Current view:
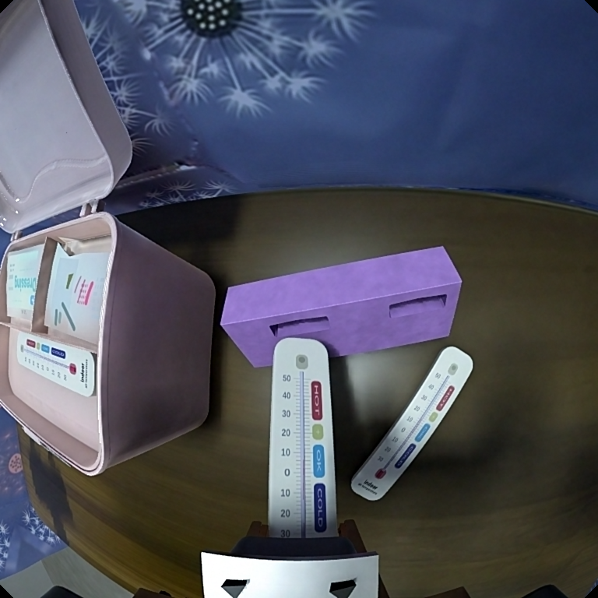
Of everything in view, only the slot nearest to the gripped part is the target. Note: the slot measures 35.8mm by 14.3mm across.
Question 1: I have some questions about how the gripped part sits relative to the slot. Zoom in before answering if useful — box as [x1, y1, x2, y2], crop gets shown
[140, 260, 450, 570]
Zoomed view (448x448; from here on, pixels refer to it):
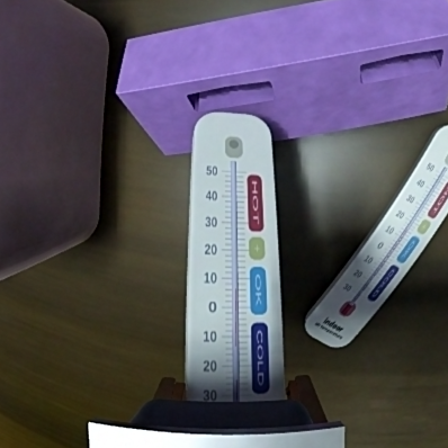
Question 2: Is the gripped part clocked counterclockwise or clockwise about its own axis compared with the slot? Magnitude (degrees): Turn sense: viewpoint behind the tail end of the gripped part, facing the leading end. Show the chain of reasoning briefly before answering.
Across its leading end, its midline runs from [206, 115] to [256, 119]
Matched to the slot, that would run from [207, 121] to [256, 113]
So it's rolled about 24° clockwise
Final answer: clockwise, 24 degrees
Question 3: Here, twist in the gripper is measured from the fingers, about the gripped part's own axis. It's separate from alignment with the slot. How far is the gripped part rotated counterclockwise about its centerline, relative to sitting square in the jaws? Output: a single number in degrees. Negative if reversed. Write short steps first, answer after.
Across its leading end, its midline runs from [206, 115] to [256, 119]
Square in the fingers, that would run from [206, 118] to [257, 116]
So it's rolled about 11° clockwise
Final answer: -11
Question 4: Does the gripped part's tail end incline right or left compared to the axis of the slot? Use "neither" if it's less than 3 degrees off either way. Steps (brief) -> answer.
Leading end at [231, 117]
50 mm back along its center line: [233, 235]
If it were straight, that would be at [232, 234]
The difference has a component of 0.8 px right
At about 2.85 px/mm, that's 0.8 / 2.85 = 0.3 mm
Its tail end leans asin(0.3 / 50) = 0° that way
Final answer: neither
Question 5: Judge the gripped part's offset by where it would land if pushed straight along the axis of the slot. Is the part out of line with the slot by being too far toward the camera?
No
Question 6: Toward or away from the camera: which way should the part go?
Toward the camera
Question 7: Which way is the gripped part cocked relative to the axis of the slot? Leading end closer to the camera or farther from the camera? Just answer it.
closer
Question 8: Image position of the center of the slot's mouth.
[231, 96]
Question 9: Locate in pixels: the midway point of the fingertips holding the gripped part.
[235, 395]
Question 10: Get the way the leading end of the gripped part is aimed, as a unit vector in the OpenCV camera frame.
[-0.01, -0.76, 0.65]
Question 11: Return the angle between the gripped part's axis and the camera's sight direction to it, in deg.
58 degrees
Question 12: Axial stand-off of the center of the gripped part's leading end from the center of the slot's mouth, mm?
8.2 mm
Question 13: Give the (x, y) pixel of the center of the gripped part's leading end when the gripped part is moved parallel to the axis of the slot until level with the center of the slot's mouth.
[231, 101]
